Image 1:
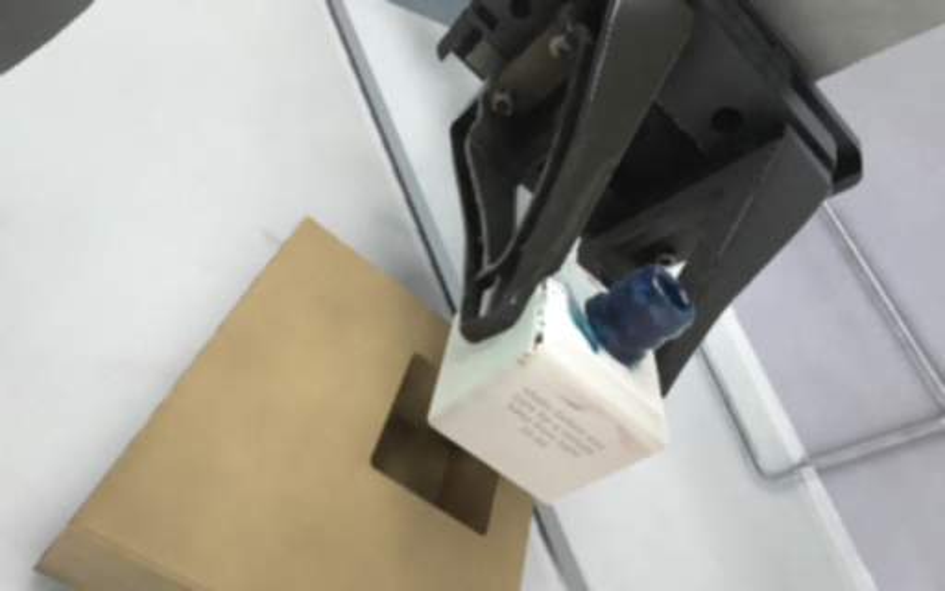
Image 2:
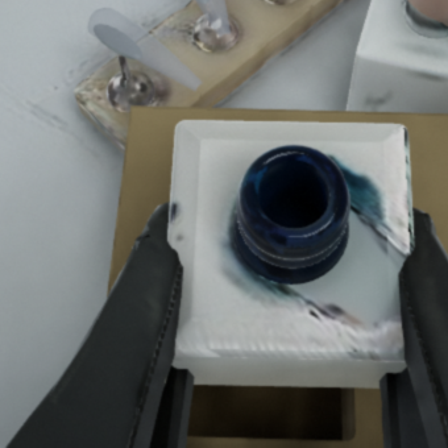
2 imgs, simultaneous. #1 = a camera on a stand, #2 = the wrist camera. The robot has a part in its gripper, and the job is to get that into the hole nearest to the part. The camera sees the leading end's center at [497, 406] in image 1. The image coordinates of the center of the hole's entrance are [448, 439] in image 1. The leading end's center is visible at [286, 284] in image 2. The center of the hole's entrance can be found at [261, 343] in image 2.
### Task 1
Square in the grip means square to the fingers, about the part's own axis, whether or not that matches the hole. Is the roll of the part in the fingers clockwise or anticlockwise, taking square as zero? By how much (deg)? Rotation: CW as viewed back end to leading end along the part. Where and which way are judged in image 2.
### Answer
0 degrees
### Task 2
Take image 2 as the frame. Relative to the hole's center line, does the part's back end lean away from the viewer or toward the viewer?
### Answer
toward
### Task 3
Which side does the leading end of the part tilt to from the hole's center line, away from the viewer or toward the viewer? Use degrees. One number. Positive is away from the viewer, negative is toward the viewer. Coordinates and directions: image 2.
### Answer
6
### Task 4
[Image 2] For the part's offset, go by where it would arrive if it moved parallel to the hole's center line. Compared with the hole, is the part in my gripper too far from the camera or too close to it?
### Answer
It's too far from the camera.
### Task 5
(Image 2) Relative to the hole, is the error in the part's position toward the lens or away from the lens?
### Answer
Away from the lens
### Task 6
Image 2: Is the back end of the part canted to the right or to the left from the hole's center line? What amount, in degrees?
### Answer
0 degrees
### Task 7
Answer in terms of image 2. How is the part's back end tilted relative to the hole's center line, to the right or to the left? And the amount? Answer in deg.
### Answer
0 degrees
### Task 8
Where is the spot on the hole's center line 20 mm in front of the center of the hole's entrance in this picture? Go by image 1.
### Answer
[507, 407]
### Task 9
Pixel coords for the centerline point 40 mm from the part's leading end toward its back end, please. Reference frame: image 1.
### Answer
[667, 295]
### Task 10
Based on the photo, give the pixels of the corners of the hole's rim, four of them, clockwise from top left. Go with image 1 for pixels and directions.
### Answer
[414, 350], [510, 420], [485, 538], [368, 464]
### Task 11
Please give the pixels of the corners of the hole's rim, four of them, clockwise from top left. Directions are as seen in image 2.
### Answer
[177, 255], [351, 259], [355, 441], [162, 435]
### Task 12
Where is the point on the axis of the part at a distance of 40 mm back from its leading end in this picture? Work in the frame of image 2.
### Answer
[293, 195]
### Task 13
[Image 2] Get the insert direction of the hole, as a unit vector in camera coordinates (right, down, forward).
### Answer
[-0.01, 0.50, 0.86]
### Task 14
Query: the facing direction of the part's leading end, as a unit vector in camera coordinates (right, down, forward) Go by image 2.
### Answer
[0.00, 0.40, 0.91]
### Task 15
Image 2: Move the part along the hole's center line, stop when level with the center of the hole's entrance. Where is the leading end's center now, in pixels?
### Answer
[283, 328]
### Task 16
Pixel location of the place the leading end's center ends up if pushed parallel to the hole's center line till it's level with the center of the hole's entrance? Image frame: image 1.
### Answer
[432, 441]
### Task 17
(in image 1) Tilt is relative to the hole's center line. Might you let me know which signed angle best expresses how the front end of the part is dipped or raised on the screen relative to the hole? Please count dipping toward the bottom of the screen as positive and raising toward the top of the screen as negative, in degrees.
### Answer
+4°
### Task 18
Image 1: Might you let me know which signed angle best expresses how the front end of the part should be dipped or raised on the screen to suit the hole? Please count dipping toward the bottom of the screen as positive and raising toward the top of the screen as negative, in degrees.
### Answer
-4°
